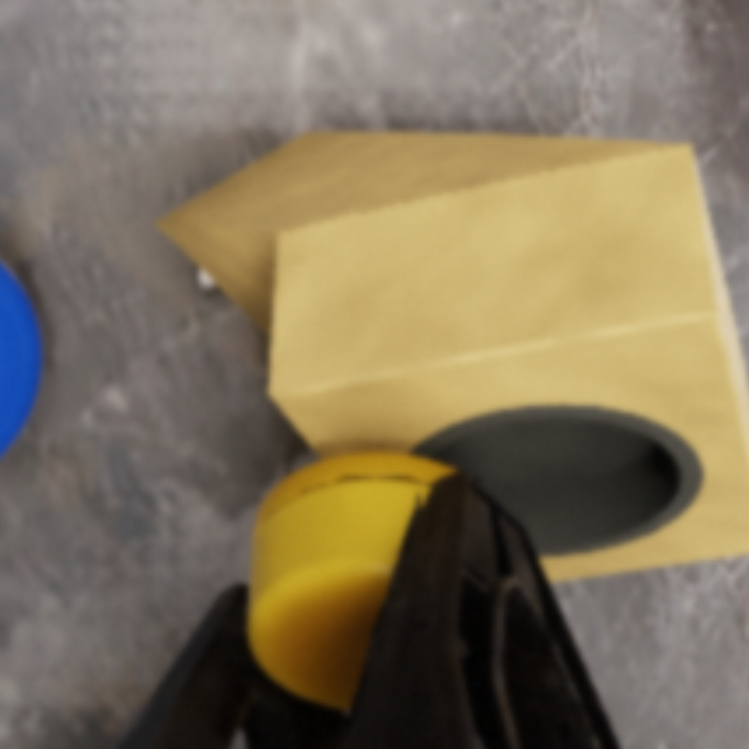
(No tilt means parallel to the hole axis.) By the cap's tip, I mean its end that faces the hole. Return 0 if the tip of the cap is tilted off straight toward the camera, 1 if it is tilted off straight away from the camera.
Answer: 1
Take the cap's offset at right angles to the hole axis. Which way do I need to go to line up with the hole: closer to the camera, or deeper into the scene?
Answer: Deeper into the scene.
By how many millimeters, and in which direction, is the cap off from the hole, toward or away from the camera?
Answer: 3.4 mm toward the camera
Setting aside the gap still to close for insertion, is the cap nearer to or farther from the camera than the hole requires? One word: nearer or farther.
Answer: nearer
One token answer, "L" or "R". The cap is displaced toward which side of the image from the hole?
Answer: L
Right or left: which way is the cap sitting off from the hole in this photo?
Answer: left
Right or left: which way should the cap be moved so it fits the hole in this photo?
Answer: right
